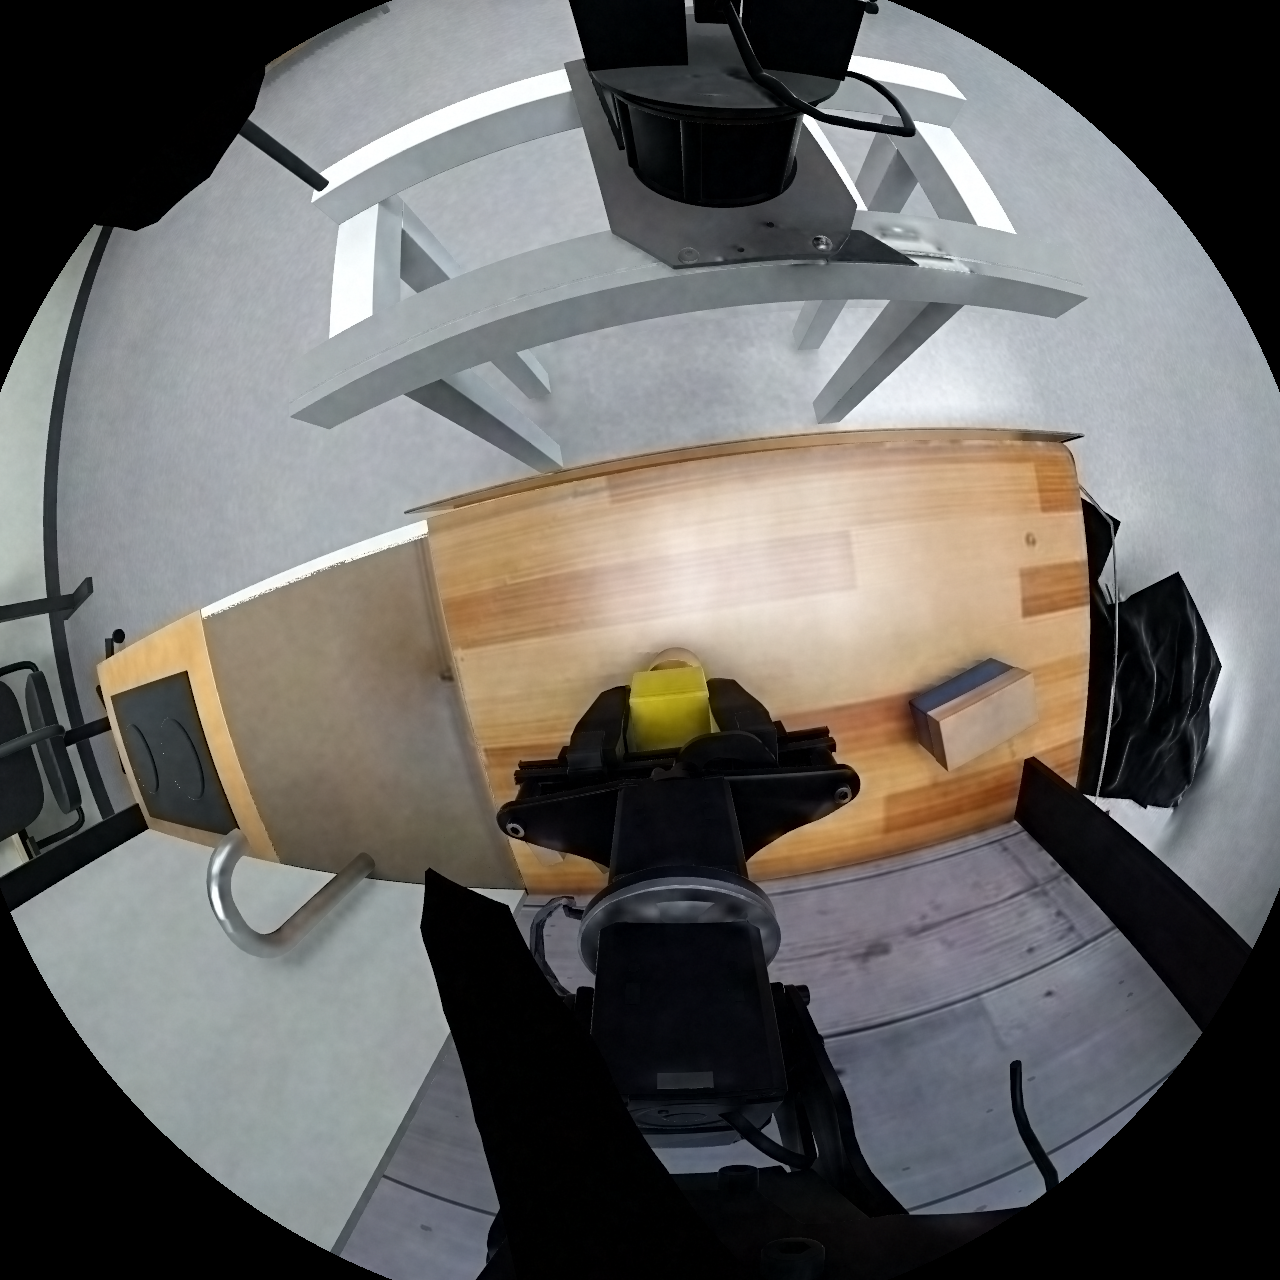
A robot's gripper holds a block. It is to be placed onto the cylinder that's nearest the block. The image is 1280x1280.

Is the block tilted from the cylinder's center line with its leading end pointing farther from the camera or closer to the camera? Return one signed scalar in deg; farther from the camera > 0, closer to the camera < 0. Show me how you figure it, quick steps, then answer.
If it were straight, the block would be seen about 18° from end-on
It's seen about 23° from end-on
Its rear end leans 23 - 18 = 5° farther from the camera, so its leading end points closer to the camera
Final answer: -5
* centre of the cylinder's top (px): [673, 690]
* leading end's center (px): [671, 702]
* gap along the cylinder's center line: 18.3 mm
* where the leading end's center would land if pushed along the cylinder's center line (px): [673, 690]
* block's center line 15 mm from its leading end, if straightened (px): [669, 714]
